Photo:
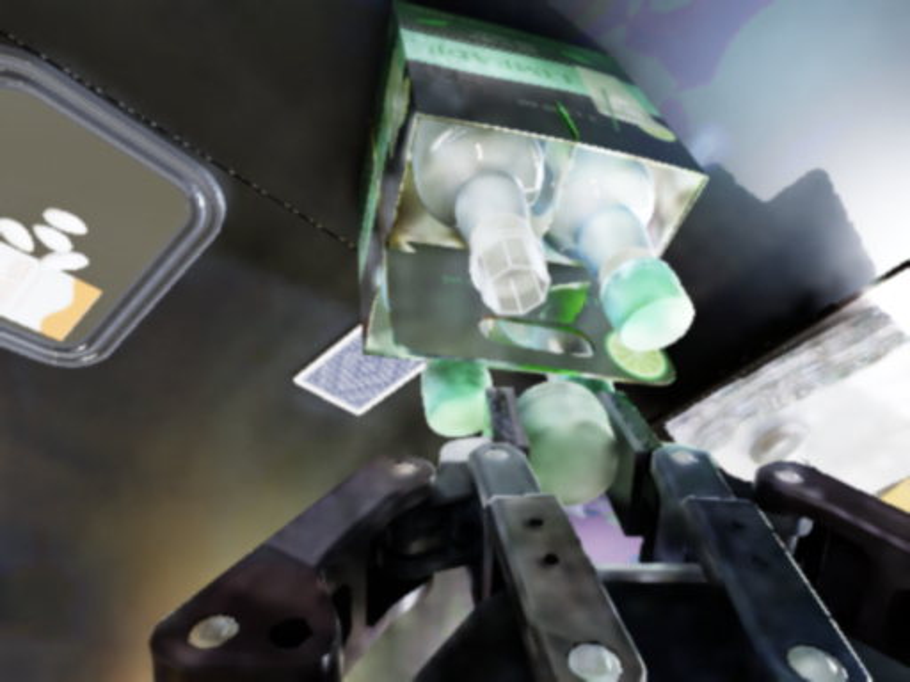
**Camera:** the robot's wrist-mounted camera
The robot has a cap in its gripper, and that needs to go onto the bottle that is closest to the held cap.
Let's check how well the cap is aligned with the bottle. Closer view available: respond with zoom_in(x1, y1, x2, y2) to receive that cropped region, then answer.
zoom_in(340, 190, 740, 590)
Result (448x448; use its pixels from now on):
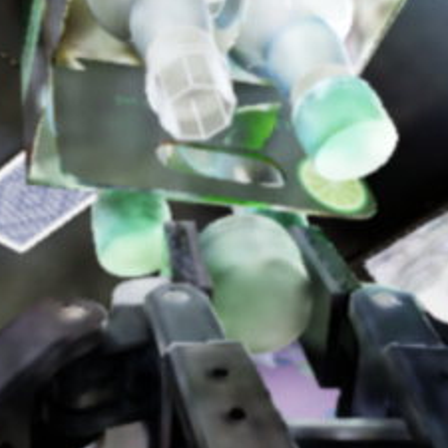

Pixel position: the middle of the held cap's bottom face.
(241, 259)

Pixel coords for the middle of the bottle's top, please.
(198, 113)

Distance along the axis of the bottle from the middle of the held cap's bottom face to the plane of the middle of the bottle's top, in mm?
40.9 mm

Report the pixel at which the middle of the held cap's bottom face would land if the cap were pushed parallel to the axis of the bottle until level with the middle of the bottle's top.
(204, 142)

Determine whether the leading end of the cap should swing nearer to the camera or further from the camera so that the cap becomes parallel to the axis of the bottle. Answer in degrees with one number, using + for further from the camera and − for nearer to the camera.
-22

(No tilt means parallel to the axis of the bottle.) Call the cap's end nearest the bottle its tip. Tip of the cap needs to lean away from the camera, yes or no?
No

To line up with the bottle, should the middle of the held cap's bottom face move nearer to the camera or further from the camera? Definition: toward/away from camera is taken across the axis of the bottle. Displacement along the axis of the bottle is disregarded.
Nearer

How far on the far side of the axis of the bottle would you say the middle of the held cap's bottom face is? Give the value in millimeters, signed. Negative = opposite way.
11.1
